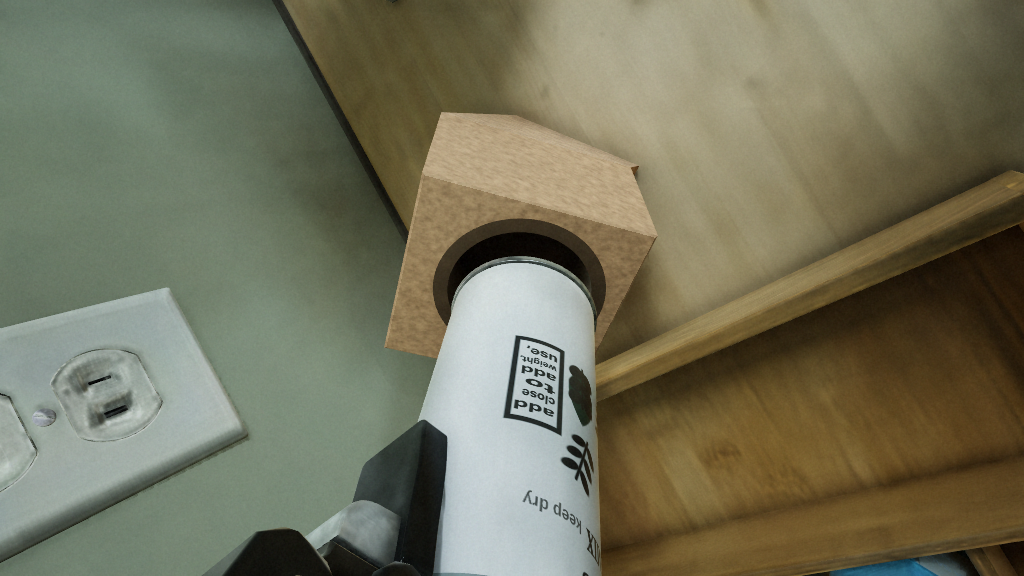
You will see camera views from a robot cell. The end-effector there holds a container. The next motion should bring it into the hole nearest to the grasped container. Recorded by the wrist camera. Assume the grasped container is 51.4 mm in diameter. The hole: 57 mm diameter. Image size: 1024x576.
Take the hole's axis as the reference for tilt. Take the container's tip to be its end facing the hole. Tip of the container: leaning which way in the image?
Right
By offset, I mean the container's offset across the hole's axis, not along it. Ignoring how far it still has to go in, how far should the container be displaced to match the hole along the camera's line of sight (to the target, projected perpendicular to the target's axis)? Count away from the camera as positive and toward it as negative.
+7.3 mm
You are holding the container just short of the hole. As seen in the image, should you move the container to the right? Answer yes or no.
No
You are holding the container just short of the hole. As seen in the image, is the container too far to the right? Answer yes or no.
Yes
